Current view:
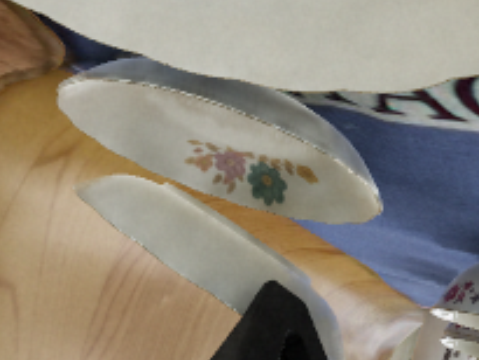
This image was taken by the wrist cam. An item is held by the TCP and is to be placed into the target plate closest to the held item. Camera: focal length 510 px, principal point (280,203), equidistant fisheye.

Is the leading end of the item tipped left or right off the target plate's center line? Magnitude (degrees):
right, 15 degrees
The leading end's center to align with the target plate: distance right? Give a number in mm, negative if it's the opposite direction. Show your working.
Leading end at (238,232), target plate at (214,163)
Gap along the axis ≈ 17.2 mm
Pushed straight in, it lands at (253,188)
Its miss has a component of 45.0 px right
Scale that way ≈ 2.87 px/mm
Offset = 45.0 / 2.87 = 15.7 mm
=> -15.7
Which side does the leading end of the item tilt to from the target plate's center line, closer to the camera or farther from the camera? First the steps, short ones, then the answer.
If it were straight, the item would be seen about 83° from end-on
It's seen about 87° from end-on
Its back end leans 87 - 83 = 4° farther from the camera, so its leading end points closer to the camera
=> closer
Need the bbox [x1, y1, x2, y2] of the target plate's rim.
[61, 82, 373, 221]
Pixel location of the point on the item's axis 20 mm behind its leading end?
(207,279)
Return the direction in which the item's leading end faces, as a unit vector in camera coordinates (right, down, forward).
[0.54, -0.82, 0.15]
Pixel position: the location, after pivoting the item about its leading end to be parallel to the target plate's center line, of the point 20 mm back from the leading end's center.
(220,285)
